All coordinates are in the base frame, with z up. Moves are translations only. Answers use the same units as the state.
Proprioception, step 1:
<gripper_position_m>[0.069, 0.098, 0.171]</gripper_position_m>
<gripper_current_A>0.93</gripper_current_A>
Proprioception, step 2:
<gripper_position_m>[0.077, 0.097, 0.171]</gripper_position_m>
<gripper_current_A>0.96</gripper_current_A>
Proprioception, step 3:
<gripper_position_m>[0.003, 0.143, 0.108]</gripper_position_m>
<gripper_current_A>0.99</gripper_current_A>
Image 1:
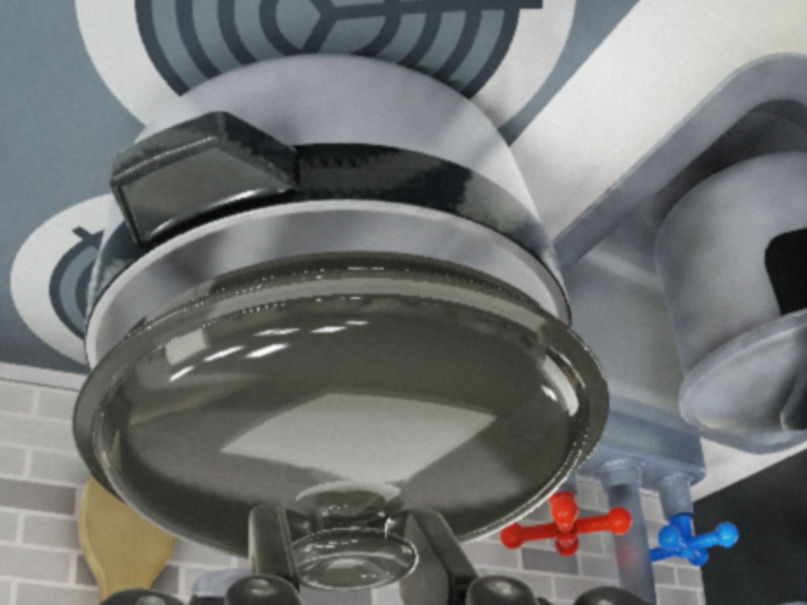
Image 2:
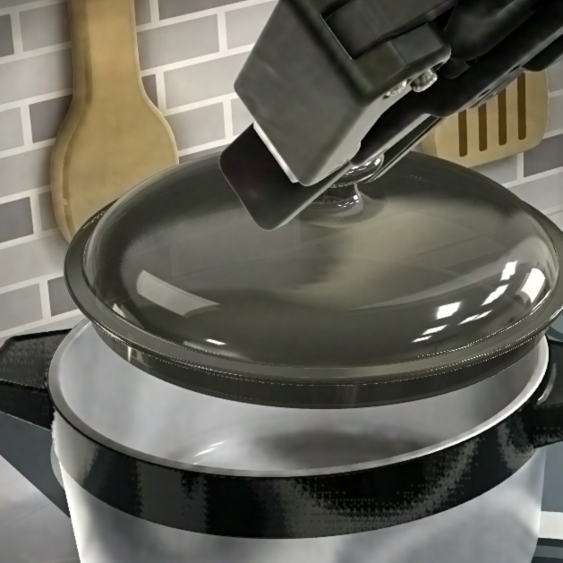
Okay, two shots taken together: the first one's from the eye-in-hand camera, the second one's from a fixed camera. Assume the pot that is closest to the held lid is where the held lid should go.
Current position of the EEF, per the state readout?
[0.003, 0.143, 0.108]
